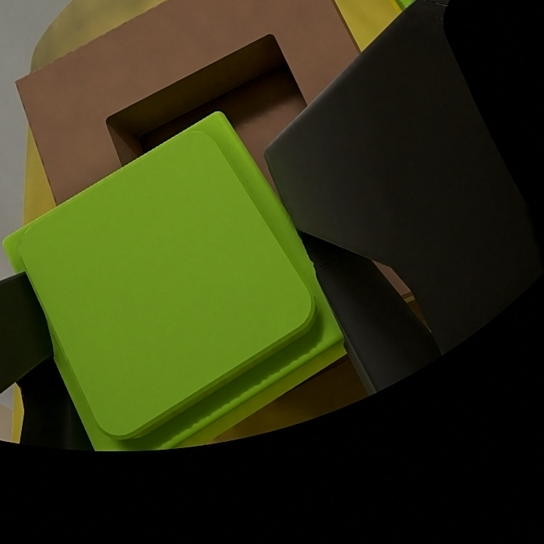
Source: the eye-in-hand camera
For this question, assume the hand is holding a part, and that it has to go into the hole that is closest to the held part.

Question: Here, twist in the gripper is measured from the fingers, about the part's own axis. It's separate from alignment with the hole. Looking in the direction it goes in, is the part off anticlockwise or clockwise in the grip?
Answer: anticlockwise
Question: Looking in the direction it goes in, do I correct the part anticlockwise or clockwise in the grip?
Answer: clockwise
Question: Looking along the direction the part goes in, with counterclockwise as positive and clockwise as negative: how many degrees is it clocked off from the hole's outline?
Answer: 8.9°
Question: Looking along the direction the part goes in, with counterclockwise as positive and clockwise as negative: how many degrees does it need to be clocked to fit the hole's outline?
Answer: -8.9°
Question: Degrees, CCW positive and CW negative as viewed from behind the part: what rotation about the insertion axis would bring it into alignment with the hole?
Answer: -8.9°
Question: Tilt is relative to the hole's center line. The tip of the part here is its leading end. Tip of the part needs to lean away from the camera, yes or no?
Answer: No
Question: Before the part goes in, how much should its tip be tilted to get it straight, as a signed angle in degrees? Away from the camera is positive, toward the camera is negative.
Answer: -3.6°
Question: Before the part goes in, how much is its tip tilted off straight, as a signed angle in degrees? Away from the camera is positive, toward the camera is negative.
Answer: +3.6°
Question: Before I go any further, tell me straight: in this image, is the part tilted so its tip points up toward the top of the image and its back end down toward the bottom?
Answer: No
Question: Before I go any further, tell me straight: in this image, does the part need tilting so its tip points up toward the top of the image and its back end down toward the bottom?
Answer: Yes
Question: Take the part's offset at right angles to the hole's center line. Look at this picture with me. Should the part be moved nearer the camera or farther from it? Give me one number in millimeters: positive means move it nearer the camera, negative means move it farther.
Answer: -8.0 mm
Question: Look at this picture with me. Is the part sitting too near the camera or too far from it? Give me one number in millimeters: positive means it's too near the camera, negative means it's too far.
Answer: +8.0 mm
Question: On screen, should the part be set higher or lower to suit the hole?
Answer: higher
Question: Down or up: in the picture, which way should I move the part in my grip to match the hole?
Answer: up
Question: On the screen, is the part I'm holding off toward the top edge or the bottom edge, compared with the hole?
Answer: bottom
